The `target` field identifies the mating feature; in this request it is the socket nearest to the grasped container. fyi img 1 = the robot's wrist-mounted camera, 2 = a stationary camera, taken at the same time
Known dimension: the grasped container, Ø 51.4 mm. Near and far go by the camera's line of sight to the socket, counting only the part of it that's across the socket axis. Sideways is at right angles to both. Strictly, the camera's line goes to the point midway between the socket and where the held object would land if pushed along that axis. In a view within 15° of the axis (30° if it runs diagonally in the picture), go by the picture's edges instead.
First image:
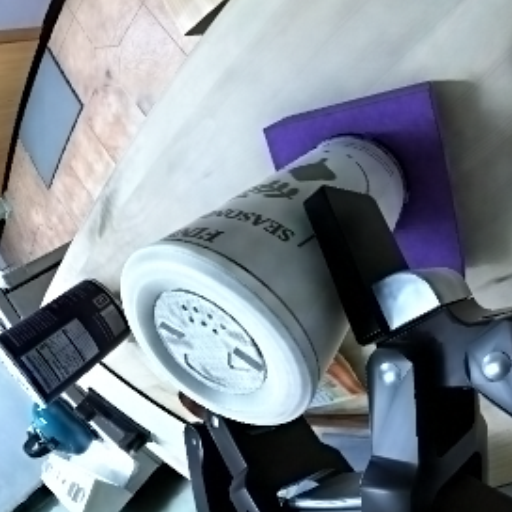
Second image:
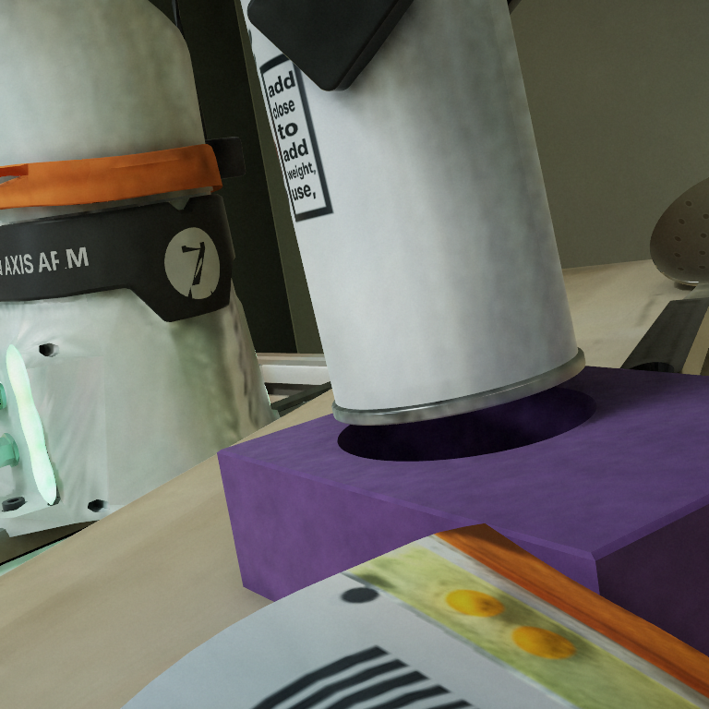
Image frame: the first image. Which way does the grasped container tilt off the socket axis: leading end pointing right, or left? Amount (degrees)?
Right, 4 deg
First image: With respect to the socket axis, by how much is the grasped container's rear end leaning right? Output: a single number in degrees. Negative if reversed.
-4
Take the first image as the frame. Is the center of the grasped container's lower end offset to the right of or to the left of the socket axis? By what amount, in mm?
Left, 0.5 mm
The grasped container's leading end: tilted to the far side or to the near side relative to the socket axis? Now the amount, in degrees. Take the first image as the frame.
Far side, 2 deg
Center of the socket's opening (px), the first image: (354, 186)
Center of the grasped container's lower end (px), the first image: (350, 190)
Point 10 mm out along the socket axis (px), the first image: (349, 195)
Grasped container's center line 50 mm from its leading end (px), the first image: (309, 237)
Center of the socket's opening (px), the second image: (464, 419)
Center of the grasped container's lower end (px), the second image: (458, 388)
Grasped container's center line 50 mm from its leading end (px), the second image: (403, 142)
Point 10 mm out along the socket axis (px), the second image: (457, 371)
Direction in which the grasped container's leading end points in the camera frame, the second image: [0.22, 0.97, 0.13]
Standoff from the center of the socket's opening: 6.5 mm
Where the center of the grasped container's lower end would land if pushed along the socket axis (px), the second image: (462, 419)
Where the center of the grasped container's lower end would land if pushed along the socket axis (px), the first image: (353, 184)
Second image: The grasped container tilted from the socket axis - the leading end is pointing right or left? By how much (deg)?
Right, 4 deg
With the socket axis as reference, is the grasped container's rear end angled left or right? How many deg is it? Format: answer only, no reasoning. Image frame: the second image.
Left, 4 deg
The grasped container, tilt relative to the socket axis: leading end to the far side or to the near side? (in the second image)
Near side
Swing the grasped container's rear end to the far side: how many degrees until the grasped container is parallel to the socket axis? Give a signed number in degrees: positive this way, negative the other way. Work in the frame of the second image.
-2
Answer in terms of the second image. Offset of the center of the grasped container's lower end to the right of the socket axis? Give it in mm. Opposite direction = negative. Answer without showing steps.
-0.4
